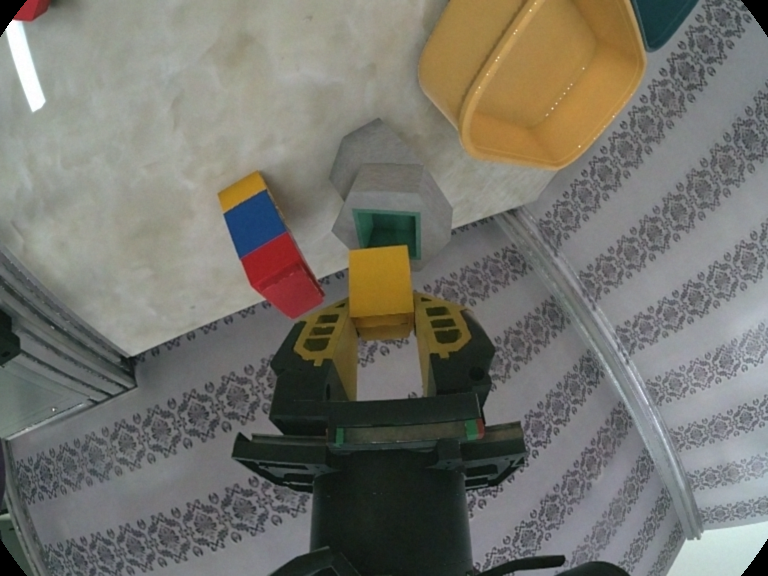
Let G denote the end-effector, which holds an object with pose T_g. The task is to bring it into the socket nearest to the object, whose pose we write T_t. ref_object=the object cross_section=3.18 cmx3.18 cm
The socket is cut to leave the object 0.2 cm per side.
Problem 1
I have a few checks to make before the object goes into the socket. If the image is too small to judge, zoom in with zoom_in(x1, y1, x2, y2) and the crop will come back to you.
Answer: zoom_in(290, 150, 510, 370)
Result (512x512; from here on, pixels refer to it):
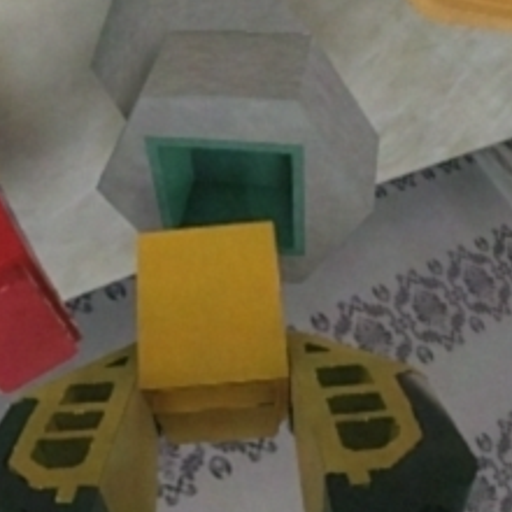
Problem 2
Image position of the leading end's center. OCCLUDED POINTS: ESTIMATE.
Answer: (210, 260)
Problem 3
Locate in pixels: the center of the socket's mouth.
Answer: (228, 198)
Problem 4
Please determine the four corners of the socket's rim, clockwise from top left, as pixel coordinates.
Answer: (156, 145), (291, 153), (294, 248), (174, 238)
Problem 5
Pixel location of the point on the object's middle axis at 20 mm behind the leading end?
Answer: (214, 333)
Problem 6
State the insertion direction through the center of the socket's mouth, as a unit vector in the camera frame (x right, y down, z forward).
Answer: [0.20, -0.79, 0.58]
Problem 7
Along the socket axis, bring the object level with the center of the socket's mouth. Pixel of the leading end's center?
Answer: (229, 194)
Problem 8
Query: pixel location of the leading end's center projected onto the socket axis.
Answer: (209, 265)
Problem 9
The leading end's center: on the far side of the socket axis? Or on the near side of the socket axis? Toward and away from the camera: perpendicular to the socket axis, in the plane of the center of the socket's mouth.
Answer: near side
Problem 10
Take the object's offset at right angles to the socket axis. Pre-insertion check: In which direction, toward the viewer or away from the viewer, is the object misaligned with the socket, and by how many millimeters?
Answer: Toward the viewer, 2 mm
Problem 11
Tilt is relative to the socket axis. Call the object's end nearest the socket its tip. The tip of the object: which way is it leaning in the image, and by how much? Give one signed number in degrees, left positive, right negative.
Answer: 17°
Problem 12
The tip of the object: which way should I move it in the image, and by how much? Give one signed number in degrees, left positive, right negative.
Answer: -17°
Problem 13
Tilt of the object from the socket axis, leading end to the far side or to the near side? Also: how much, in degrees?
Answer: near side, 9°
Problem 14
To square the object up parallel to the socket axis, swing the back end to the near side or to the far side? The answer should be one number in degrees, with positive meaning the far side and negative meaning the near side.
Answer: -9
